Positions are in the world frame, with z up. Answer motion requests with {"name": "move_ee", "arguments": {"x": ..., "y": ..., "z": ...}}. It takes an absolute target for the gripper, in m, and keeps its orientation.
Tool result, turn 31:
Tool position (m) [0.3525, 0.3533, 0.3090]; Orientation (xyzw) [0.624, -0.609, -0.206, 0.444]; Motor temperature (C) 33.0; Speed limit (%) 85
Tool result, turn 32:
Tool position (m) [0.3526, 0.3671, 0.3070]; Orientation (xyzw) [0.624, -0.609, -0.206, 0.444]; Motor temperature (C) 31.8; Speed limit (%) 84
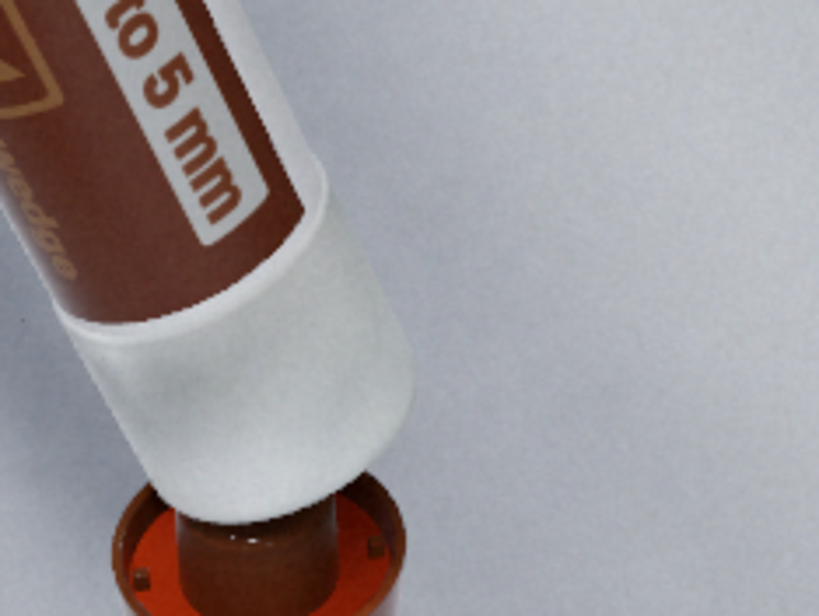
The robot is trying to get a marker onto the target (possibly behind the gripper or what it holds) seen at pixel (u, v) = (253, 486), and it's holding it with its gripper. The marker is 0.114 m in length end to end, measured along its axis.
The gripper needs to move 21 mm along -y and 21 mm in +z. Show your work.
Now at [0.3526, 0.3671, 0.3070]
Move by [0.0000, -0.0210, 0.0210]
x: 0.3526 + 0.0000 = 0.3526
y: 0.3671 - 0.0210 = 0.3461
z: 0.3070 + 0.0210 = 0.3280
Final answer: {"name": "move_ee", "arguments": {"x": 0.3526, "y": 0.3461, "z": 0.3280}}

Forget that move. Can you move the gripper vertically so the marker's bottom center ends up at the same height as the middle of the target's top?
{"name": "move_ee", "arguments": {"x": 0.3526, "y": 0.3671, "z": 0.3031}}
